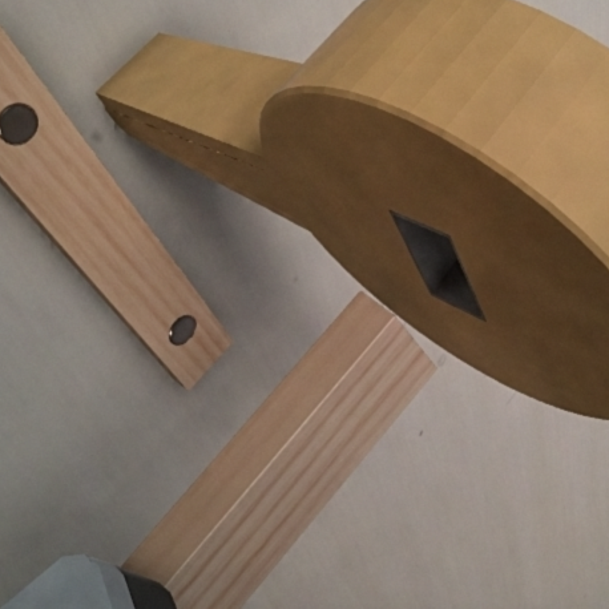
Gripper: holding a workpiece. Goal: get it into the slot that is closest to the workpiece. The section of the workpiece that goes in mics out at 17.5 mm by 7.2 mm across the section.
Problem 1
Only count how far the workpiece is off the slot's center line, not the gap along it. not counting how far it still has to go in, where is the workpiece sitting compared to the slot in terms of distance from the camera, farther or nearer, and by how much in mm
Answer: farther, 2.9 mm
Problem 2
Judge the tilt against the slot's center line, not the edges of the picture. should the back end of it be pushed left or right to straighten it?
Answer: right
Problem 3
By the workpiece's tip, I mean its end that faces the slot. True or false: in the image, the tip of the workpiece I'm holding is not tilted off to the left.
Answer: True
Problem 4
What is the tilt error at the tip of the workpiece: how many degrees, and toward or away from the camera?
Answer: 8° toward the camera
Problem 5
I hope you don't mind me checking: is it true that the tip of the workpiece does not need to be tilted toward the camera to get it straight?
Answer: Yes
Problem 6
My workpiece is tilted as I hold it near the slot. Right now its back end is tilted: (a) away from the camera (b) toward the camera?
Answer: a
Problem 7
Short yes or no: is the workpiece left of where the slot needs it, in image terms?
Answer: No
